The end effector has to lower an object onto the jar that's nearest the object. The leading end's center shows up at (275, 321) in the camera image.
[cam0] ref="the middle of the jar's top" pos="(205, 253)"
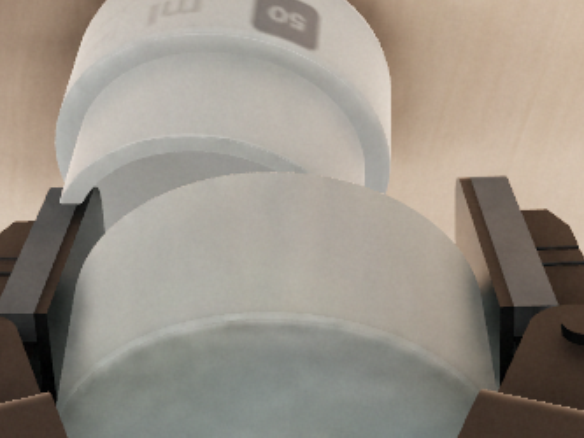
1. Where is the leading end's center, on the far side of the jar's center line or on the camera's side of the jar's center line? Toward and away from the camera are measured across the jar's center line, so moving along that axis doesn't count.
camera's side
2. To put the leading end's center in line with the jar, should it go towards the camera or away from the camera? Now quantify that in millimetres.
3.8 mm away
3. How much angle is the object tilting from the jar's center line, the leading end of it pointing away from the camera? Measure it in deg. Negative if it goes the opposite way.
1
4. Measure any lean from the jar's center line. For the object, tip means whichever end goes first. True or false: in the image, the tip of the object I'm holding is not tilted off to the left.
False
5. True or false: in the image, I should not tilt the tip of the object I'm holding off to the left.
True
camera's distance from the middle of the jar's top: 19.1 cm
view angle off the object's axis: 49°
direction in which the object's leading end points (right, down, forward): [0.07, -0.59, 0.81]
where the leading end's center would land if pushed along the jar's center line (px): (282, 244)
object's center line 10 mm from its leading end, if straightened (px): (269, 382)
